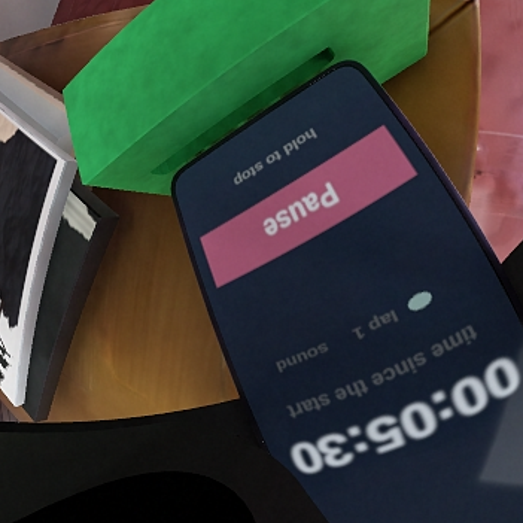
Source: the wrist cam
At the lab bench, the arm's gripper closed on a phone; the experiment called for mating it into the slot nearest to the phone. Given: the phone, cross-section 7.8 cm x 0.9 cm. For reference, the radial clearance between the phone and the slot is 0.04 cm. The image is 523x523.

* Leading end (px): (258, 121)
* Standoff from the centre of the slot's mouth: 5.6 mm
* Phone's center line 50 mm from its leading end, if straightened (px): (330, 256)
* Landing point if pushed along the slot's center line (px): (251, 108)
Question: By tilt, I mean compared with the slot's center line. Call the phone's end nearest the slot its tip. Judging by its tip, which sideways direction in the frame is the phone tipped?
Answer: Right
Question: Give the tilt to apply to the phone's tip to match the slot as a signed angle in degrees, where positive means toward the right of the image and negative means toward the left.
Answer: -2°
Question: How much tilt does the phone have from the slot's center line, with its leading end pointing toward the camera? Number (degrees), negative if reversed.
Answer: -12
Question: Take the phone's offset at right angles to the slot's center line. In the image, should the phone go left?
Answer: Yes
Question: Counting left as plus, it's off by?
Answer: -5.5 mm
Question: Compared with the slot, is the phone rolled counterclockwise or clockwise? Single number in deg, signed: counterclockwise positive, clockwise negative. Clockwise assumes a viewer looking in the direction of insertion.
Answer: -2
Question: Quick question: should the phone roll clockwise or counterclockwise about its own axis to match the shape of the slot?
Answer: Counterclockwise
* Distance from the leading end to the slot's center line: 5.6 mm
